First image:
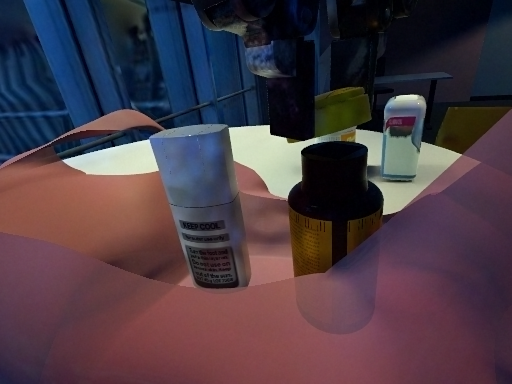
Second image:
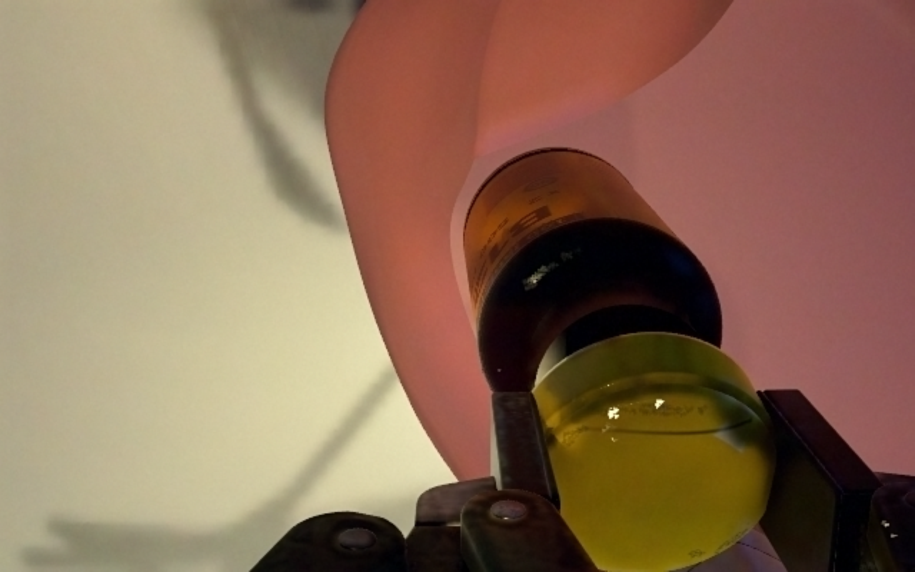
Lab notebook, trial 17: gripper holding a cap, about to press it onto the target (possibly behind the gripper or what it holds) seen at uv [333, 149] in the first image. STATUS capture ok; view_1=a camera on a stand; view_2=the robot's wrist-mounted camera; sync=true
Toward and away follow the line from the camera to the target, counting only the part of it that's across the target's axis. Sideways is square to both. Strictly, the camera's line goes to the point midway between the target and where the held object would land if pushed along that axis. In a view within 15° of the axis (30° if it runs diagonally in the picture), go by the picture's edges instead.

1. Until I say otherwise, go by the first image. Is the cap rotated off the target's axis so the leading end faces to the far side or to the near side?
Near side
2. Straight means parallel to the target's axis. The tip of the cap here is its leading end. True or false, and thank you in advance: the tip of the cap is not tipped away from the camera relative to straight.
True
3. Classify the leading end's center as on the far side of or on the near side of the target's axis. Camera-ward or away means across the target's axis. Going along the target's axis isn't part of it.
Far side
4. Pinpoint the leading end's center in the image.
x=327, y=131
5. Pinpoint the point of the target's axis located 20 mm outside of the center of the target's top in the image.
x=333, y=108
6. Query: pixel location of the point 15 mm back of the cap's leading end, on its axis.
x=320, y=100
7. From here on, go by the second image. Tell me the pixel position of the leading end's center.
x=637, y=428
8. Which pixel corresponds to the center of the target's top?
x=624, y=390
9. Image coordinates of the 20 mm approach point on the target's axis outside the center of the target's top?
x=649, y=442
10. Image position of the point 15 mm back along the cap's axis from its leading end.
x=655, y=493
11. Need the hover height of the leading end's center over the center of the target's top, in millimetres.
9.2 mm
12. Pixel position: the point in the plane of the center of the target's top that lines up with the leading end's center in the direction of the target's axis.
x=626, y=405
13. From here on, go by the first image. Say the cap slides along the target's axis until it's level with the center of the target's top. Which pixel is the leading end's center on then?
x=327, y=149
